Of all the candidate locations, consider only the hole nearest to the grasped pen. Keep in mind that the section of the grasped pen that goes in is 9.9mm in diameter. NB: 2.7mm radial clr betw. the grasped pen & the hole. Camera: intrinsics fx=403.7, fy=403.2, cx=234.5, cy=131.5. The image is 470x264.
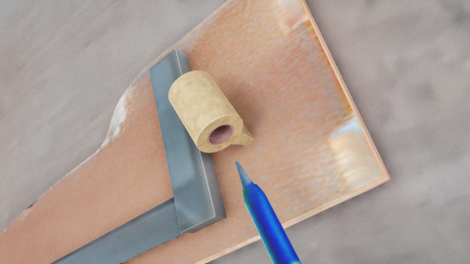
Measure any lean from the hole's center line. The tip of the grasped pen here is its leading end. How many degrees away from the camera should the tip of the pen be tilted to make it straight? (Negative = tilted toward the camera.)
-3°

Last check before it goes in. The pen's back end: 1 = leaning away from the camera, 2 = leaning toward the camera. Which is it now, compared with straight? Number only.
2

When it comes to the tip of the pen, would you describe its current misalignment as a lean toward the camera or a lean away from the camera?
Away

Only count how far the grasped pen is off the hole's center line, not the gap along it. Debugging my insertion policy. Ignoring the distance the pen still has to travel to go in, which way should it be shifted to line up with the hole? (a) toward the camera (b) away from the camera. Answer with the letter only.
b

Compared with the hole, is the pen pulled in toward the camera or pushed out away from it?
Pulled in

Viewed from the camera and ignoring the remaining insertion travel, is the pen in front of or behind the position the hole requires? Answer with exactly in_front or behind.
in_front

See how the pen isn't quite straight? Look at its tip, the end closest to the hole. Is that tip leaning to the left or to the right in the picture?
Right

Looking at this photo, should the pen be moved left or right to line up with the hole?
It should be moved right.

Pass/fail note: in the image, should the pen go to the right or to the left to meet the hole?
To the right
